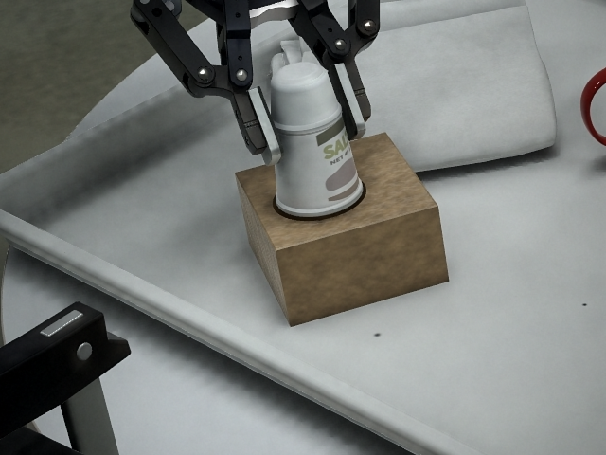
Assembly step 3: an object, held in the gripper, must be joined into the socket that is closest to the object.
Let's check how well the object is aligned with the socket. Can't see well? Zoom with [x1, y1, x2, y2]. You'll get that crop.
[220, 60, 440, 280]
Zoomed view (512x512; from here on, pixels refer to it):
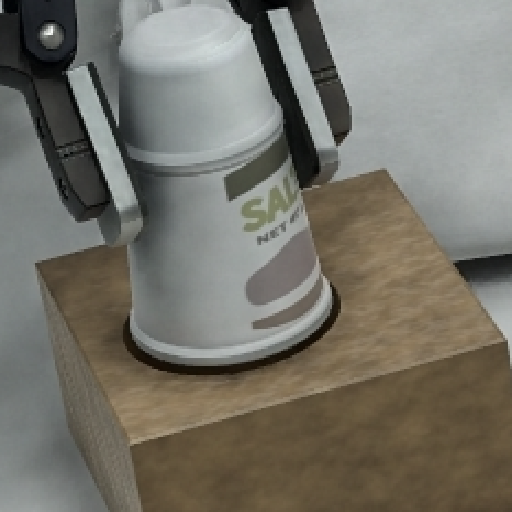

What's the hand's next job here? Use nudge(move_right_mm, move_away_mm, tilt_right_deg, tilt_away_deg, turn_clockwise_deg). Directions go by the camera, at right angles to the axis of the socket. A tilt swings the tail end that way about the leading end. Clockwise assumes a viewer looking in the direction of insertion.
nudge(-0.2, 4.4, 0, 0, 0)
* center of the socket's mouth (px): (231,318)
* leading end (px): (231,315)
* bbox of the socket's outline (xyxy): [122, 263, 340, 375]
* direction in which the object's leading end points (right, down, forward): [0.16, 0.86, 0.49]
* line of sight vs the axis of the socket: 61°
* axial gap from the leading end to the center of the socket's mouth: 3.1 mm
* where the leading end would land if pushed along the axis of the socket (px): (233,327)
